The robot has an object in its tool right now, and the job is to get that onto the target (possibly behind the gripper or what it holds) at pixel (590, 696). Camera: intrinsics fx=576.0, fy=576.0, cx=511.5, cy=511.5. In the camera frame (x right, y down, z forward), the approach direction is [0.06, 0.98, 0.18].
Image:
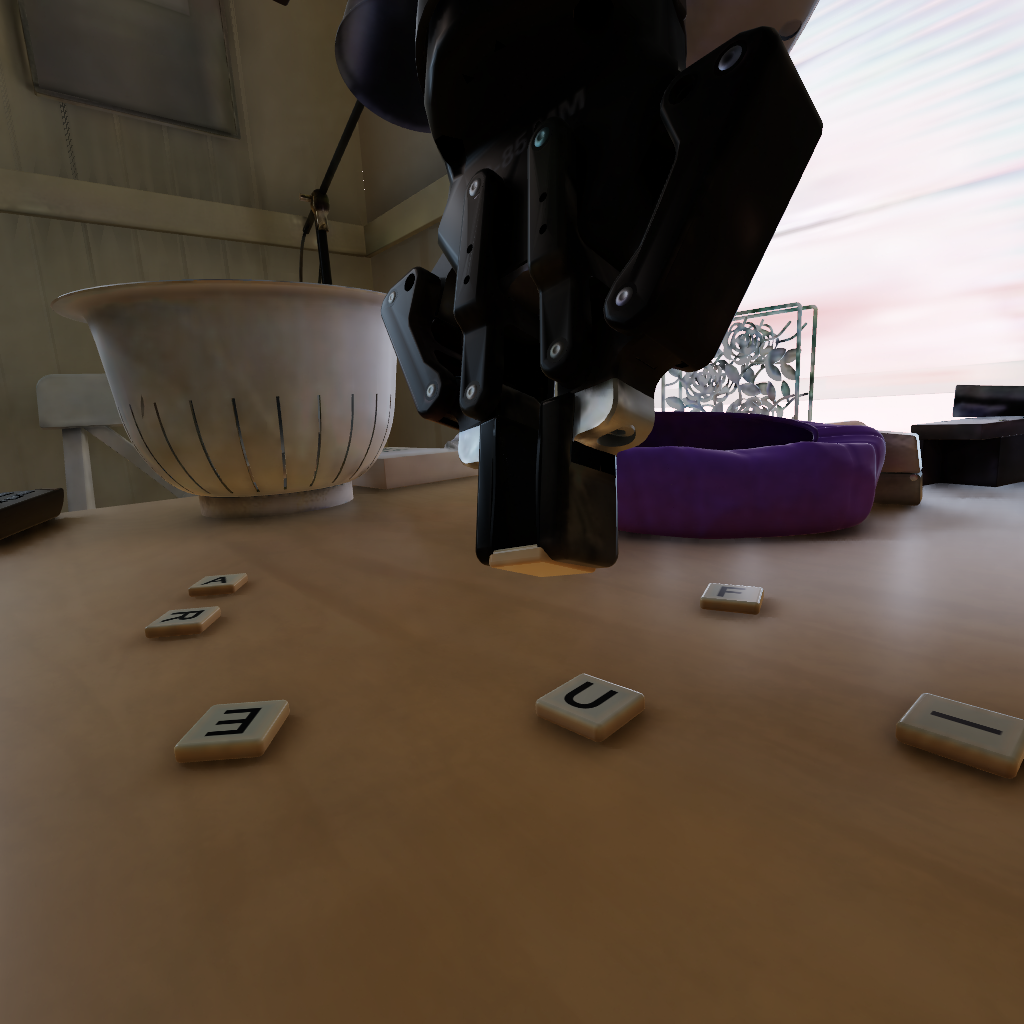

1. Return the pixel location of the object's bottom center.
(542, 570)

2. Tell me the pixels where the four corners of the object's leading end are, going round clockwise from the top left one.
(486, 567), (543, 560), (598, 573), (541, 577)

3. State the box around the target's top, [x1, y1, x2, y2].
[532, 670, 647, 728]

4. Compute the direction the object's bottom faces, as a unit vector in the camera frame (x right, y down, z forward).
[-0.06, 0.97, -0.25]

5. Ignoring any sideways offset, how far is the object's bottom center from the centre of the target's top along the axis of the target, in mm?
28 mm

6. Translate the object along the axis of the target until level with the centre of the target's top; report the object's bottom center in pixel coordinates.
(547, 681)

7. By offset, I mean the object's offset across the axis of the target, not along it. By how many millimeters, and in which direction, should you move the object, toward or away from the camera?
8 mm toward the camera

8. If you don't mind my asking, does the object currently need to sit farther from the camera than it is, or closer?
closer

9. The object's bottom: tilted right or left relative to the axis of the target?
left

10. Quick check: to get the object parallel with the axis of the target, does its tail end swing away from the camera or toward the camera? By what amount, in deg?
toward, 25 degrees

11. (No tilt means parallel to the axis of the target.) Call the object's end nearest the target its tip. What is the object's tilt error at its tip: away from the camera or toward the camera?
The tip is off by 25° toward the camera.

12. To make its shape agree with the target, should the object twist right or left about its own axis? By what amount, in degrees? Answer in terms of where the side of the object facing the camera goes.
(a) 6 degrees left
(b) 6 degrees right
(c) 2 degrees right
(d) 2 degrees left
c
